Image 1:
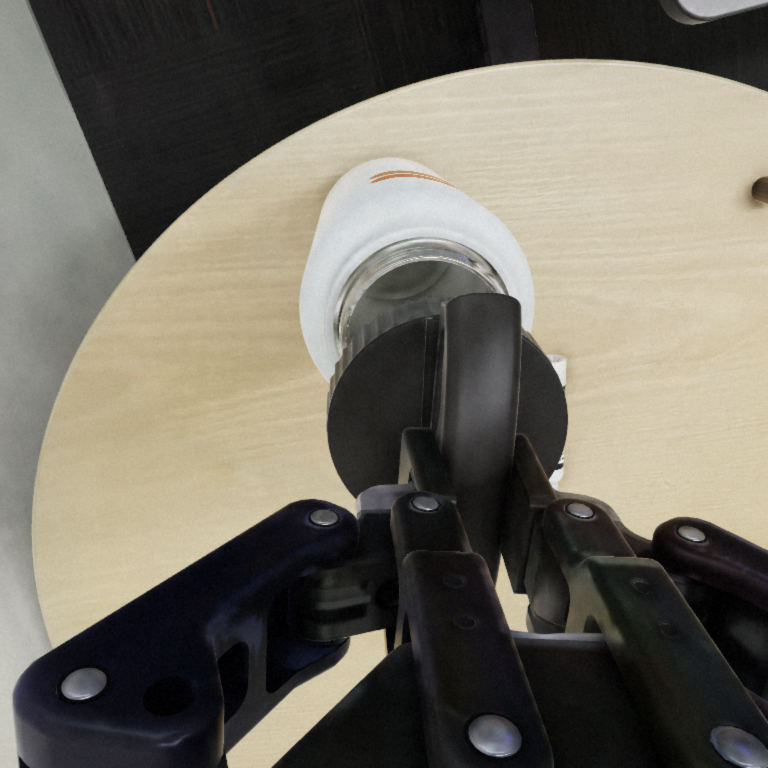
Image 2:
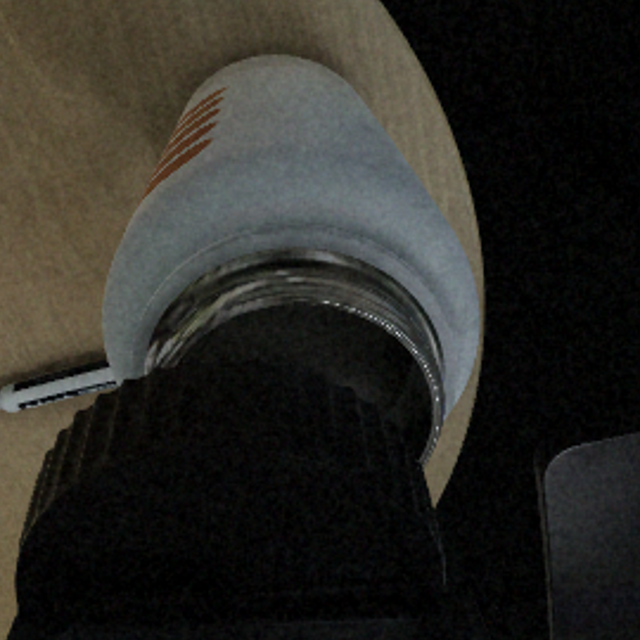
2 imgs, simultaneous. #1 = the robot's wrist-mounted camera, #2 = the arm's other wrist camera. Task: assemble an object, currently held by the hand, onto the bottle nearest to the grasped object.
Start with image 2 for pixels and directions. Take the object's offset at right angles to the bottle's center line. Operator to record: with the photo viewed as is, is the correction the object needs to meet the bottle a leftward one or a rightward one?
Rightward
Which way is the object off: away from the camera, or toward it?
away
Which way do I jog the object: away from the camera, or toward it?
toward
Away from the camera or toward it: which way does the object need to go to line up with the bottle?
toward
